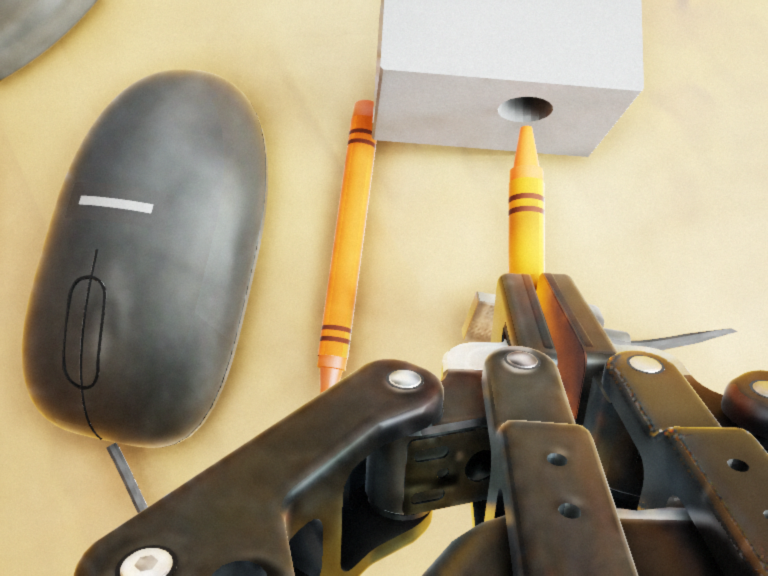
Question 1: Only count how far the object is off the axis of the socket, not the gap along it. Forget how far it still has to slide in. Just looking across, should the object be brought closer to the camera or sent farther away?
farther away
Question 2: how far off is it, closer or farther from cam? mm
closer, 1.6 mm
